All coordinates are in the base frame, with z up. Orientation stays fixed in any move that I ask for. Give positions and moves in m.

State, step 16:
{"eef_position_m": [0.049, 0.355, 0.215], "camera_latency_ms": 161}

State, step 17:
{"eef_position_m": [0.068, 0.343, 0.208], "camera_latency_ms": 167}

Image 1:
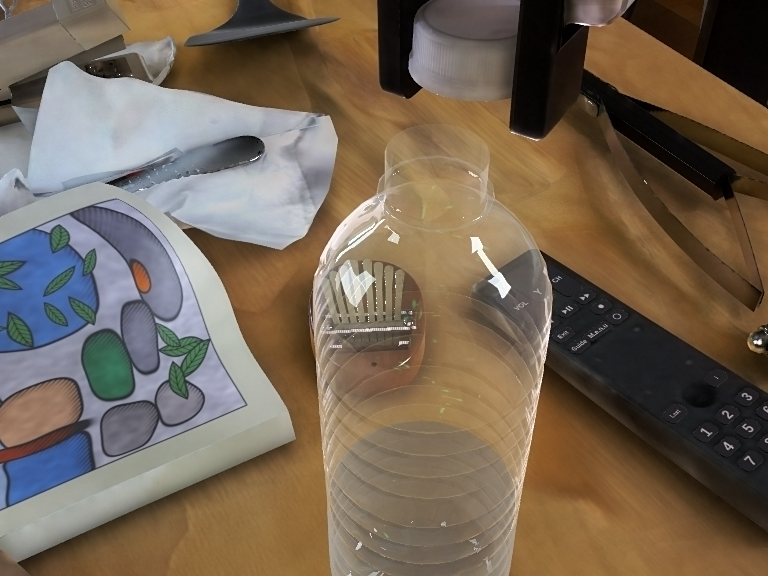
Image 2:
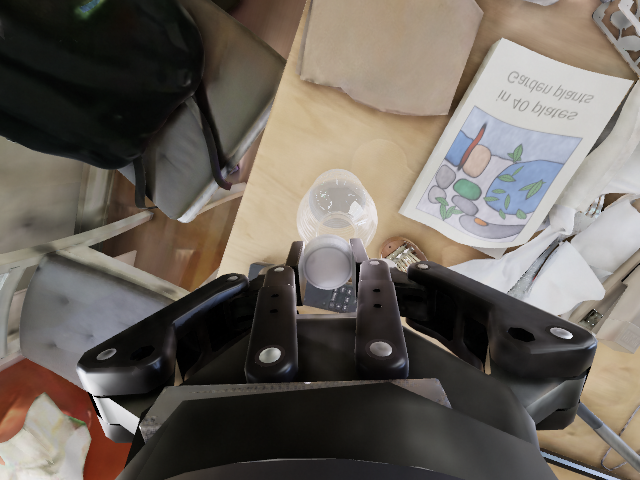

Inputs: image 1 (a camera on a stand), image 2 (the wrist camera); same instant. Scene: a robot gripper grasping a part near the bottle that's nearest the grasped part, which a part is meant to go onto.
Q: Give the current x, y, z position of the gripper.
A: [0.068, 0.343, 0.208]
